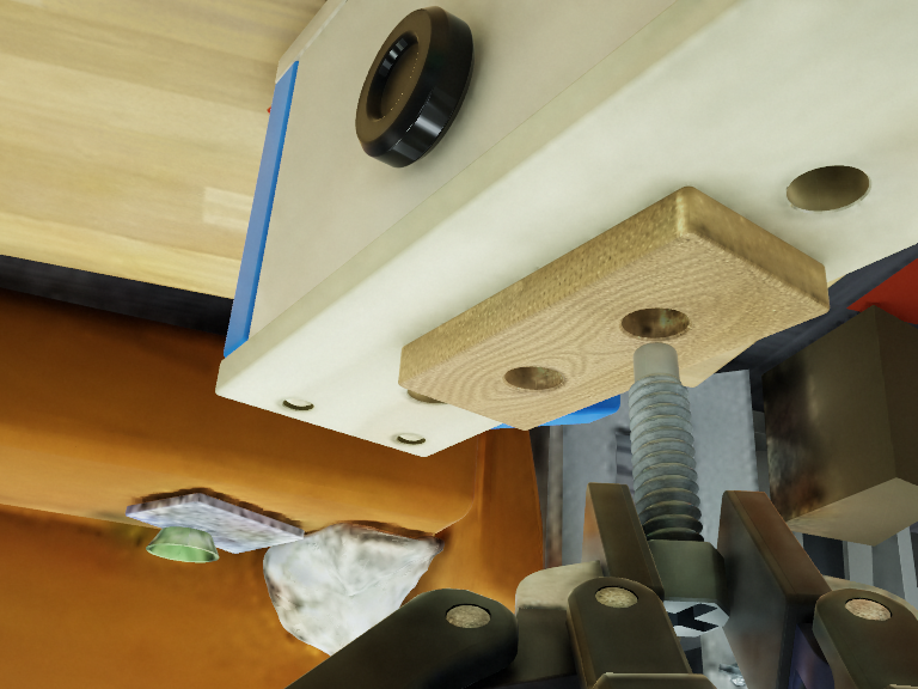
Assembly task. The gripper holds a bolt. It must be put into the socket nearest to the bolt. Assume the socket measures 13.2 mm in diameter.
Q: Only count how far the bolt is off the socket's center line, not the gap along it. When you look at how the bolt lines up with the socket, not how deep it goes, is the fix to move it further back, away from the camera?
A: Yes
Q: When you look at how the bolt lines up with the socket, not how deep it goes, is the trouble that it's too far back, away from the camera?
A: No
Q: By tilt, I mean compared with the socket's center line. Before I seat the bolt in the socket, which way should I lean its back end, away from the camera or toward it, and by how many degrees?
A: Away from the camera, by 8 degrees.
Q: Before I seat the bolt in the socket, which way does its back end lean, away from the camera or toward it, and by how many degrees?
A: Toward the camera, by 8 degrees.
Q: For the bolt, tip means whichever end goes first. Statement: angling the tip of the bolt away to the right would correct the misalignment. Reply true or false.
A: true
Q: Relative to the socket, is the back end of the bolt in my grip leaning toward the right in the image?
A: Yes
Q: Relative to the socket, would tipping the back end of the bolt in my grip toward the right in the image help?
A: No
